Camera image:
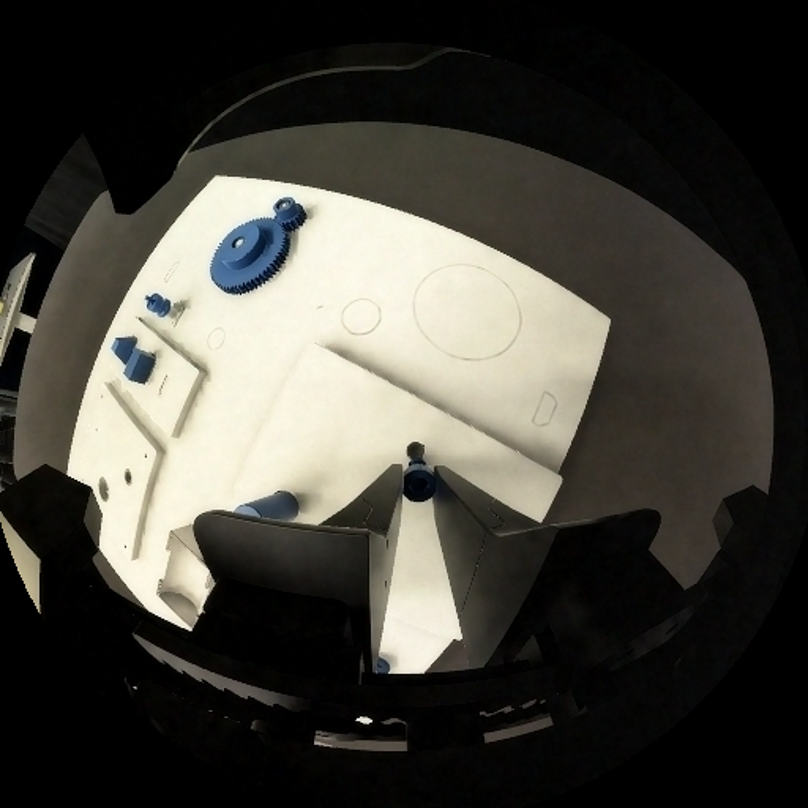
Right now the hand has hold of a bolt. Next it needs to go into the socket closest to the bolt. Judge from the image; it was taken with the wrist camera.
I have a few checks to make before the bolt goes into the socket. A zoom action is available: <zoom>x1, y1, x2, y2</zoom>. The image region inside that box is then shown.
<zoom>360, 380, 520, 540</zoom>
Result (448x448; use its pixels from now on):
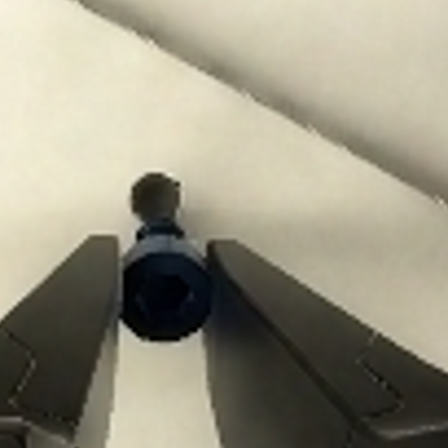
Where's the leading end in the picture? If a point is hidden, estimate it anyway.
(159,240)
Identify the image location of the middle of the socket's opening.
(156,199)
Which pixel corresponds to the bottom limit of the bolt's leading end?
(159,265)
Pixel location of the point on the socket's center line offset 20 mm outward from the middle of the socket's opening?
(157,203)
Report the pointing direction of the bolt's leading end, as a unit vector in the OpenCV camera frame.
[0.02, -0.05, 1.00]
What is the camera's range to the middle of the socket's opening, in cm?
13.6 cm
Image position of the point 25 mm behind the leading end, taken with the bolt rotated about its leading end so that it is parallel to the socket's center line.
(162,256)
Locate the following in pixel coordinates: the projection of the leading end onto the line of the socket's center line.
(157,199)
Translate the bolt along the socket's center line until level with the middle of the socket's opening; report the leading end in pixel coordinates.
(159,238)
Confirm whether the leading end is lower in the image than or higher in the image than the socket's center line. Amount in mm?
Lower, 7 mm
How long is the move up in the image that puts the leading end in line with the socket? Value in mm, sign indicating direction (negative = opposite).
7
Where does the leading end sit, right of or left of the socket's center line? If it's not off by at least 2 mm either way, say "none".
none
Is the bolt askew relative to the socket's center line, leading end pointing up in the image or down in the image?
Up
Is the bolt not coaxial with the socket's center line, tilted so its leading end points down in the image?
No
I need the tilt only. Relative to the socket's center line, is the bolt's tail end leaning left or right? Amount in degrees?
Right, 1°
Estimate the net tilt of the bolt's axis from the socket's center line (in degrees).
11°
